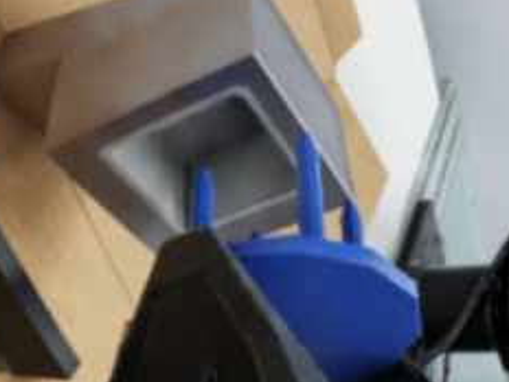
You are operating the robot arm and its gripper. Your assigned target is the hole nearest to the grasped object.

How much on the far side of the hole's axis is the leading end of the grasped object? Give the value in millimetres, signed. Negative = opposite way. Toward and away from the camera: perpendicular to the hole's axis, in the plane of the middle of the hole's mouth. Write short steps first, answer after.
Leading end at (278, 187), hole at (210, 169)
Gap along the axis ≈ 5.0 mm
Pushed straight in, it lands at (276, 170)
Its miss has a component of 6.1 px to the far side
Scale that way ≈ 3.04 px/mm
Offset = 6.1 / 3.04 = 2.0 mm
=> +2.0
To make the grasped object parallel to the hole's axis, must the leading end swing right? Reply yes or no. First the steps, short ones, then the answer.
Leading end at (278, 187)
30 mm back along its center line: (282, 301)
If it were straight, that would be at (290, 301)
The difference has a component of 7.7 px left
At about 5.07 px/mm, that's 7.7 / 5.07 = 1.5 mm
Its back end leans asin(1.5 / 30) = 3° that way, so its leading end points right
=> no
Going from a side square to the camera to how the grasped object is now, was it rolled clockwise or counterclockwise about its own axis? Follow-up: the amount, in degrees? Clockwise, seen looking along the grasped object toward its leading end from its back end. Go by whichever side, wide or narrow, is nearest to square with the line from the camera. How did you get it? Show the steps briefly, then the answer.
Across its leading end, its midline runs from (225, 205) to (333, 168)
Square to the camera, that would run from (218, 189) to (338, 185)
So it's rolled about 25° counterclockwise
=> 25° counterclockwise
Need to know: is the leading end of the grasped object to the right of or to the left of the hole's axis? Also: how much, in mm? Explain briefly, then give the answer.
Leading end at (278, 187), hole at (210, 169)
Gap along the axis ≈ 5.0 mm
Pushed straight in, it lands at (276, 170)
Its miss has a component of 66.4 px right
Scale that way ≈ 4.45 px/mm
Offset = 66.4 / 4.45 = 14.9 mm
=> 14.9 mm right
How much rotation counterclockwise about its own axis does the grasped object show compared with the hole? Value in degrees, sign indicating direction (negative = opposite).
0
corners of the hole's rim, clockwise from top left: (106, 152), (239, 91), (308, 185), (186, 232)
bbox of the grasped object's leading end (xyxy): [195, 128, 356, 237]
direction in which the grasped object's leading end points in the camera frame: [-0.06, -0.81, 0.59]
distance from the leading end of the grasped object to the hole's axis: 15.0 mm
